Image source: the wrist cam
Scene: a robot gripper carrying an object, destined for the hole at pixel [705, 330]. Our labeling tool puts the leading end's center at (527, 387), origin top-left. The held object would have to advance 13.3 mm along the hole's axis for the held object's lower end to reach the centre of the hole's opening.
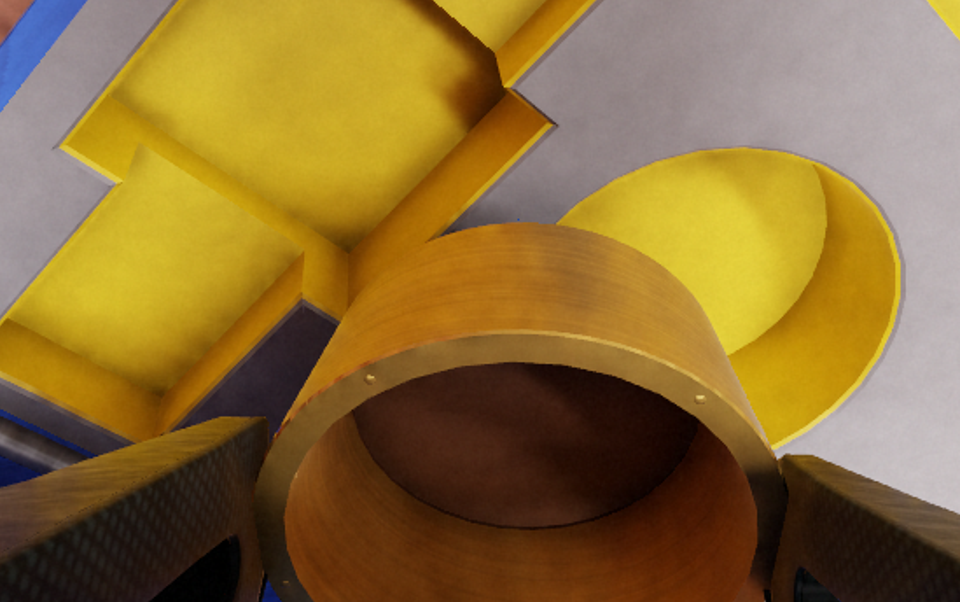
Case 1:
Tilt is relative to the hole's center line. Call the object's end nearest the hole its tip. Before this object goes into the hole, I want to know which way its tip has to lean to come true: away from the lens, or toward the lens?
Toward the lens

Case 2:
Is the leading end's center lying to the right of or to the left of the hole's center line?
left

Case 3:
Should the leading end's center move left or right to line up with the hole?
right

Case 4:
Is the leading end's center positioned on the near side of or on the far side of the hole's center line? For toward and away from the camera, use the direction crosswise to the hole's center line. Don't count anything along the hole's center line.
near side

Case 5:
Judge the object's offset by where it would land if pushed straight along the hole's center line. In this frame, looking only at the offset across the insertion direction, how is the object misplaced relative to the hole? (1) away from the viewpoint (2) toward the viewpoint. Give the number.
2

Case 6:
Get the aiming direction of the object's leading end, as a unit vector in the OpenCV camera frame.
[0.00, -0.55, 0.83]

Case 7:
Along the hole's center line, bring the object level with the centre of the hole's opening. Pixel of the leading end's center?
(515, 324)

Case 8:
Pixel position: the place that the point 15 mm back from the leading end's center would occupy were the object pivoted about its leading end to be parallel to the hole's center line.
(543, 471)
